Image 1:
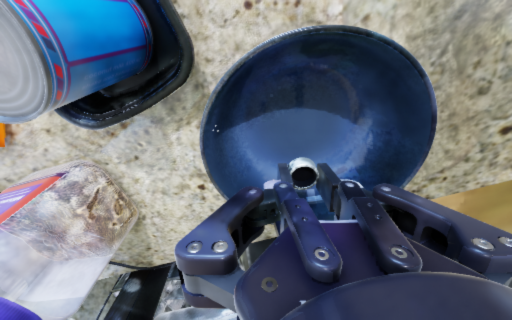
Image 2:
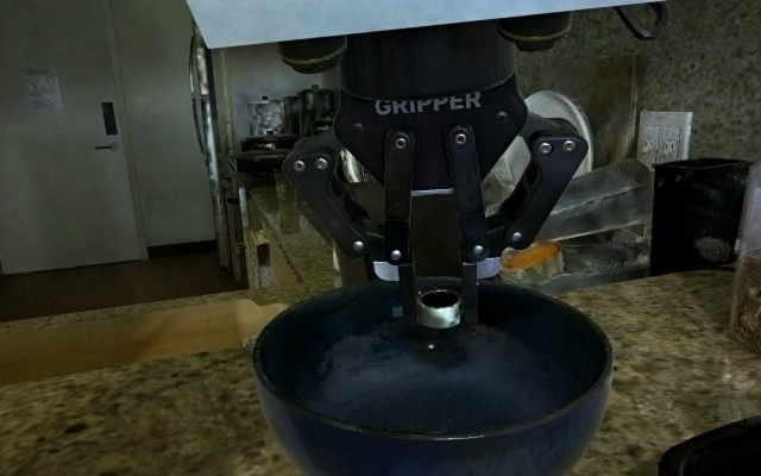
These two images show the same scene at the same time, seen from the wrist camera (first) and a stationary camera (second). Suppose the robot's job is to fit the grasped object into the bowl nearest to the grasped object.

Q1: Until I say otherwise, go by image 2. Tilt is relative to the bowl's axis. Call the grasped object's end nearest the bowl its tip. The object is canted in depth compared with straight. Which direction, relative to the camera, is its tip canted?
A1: Away from the camera
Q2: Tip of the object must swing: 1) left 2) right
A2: 1
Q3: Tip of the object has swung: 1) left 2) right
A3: 2
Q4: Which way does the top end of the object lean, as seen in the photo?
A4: Left
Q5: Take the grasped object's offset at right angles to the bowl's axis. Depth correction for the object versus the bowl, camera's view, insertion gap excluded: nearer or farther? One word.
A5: nearer
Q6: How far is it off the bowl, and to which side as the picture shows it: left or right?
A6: 6.9 mm to the right
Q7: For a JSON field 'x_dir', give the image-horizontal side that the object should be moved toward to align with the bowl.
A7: left
